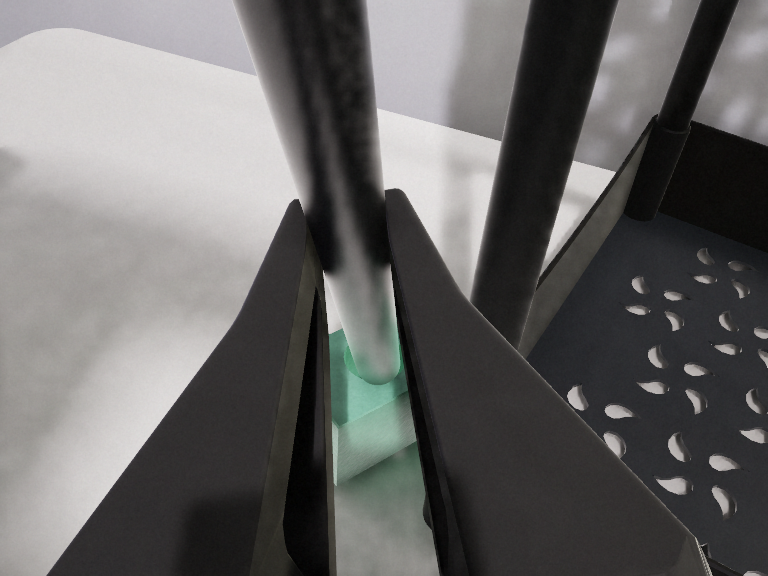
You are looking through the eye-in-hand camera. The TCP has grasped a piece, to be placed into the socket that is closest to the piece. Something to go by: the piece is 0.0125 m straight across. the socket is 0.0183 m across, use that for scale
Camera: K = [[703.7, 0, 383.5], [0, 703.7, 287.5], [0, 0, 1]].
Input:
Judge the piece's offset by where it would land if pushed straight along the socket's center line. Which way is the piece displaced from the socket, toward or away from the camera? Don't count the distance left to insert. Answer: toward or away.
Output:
toward

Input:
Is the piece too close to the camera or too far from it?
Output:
Too close

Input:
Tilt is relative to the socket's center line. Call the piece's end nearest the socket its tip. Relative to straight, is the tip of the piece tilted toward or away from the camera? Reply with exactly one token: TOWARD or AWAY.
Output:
AWAY

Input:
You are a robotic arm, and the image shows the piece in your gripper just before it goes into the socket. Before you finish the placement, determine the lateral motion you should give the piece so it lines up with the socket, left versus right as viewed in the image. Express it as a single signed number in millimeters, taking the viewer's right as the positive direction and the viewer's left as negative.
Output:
-1 mm

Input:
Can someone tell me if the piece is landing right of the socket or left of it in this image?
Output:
It's landing right of it.

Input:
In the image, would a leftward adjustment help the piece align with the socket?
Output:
Yes

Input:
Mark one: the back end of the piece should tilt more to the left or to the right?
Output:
right
